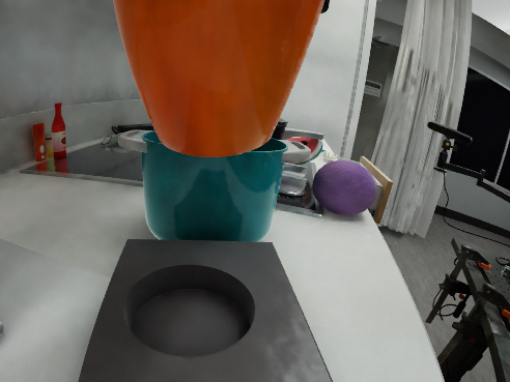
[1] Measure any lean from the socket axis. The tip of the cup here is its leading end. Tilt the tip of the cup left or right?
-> Left
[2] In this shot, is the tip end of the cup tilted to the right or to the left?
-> It's tilted to the right.
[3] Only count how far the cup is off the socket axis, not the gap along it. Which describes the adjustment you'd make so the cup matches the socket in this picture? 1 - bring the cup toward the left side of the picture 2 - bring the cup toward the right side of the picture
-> 1
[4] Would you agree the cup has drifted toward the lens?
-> No
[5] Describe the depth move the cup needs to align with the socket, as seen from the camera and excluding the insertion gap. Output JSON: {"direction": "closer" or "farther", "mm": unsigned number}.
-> {"direction": "closer", "mm": 33.3}
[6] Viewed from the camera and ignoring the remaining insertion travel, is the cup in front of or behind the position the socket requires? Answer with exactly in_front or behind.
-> behind
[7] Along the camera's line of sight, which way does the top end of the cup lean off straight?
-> Toward the camera
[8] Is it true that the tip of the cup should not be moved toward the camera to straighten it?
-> No
